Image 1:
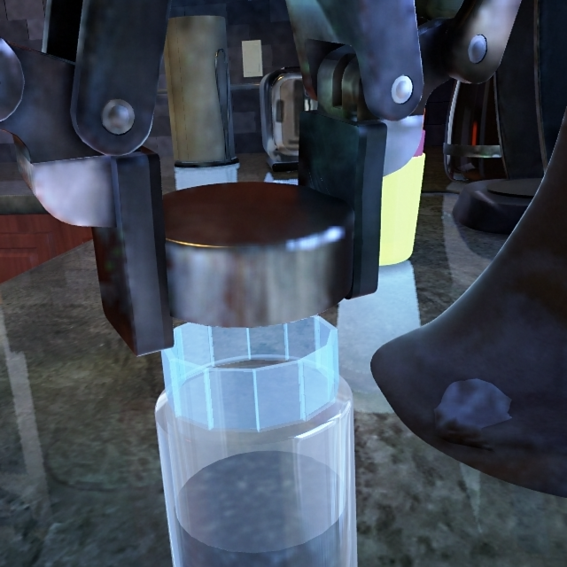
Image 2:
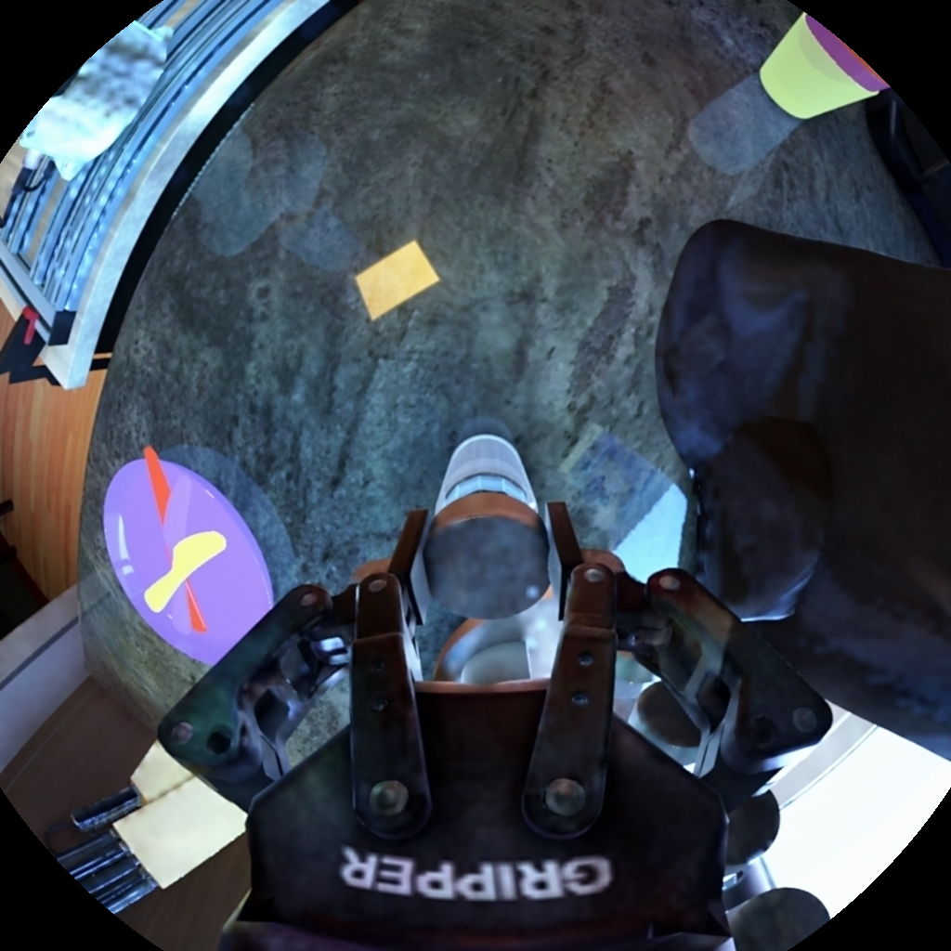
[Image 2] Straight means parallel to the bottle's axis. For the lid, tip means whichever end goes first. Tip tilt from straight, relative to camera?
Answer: 8° toward the camera.
